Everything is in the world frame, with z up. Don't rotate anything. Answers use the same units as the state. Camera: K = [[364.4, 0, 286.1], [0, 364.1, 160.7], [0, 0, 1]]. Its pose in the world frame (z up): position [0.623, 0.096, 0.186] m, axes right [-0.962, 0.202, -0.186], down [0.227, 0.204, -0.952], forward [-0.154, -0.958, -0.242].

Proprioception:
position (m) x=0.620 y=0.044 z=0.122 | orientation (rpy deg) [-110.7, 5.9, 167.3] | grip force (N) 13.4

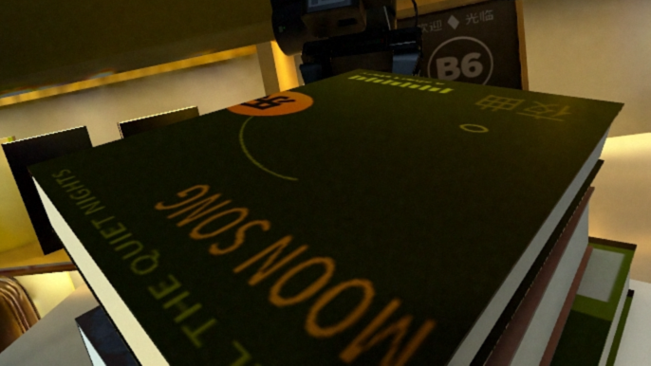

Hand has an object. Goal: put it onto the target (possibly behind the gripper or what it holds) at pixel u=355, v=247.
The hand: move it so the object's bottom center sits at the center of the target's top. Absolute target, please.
x=0.622 y=0.043 z=0.095
